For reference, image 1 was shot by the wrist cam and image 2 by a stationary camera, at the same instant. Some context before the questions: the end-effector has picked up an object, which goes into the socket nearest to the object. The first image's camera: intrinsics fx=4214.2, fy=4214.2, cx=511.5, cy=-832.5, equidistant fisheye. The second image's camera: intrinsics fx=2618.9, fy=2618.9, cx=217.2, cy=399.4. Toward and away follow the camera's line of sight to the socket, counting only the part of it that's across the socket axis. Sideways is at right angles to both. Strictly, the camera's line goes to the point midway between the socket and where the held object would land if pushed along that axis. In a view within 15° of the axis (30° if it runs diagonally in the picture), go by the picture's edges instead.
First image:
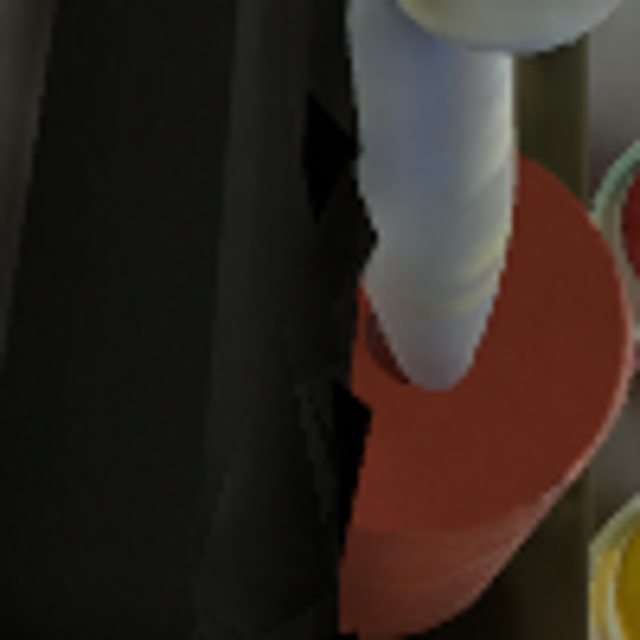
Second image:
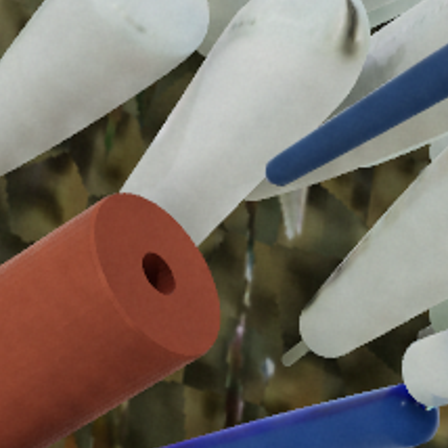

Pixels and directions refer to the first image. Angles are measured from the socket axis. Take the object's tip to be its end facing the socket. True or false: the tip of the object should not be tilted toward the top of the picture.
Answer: False
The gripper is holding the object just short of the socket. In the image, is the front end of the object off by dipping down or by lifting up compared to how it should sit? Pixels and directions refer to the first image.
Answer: down
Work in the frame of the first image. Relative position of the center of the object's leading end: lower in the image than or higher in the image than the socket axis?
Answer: Lower
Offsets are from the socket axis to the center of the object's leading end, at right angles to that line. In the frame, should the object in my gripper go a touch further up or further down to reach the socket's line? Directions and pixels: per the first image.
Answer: up
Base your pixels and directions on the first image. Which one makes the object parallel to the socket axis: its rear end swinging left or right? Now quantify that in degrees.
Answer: 3° left
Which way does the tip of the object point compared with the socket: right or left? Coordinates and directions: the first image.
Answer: Left
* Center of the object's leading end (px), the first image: [435, 356]
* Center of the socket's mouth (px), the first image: [417, 331]
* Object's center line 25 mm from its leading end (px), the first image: [433, 300]
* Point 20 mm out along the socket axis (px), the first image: [389, 322]
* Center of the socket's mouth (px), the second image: [158, 273]
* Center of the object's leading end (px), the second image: [268, 177]
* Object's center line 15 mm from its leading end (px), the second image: [369, 116]
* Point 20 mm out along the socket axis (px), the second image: [291, 190]
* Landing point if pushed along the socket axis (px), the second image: [145, 255]
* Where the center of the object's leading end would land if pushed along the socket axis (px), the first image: [457, 362]
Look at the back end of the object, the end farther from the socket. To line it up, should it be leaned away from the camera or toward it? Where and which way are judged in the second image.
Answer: Away
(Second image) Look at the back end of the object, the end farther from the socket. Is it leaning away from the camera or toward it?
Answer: Toward it
